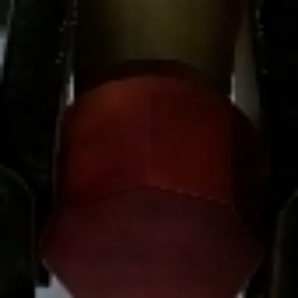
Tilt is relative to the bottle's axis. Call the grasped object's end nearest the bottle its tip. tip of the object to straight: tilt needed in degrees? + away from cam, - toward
+3°
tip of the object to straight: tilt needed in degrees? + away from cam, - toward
+3°
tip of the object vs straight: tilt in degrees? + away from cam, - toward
-3°
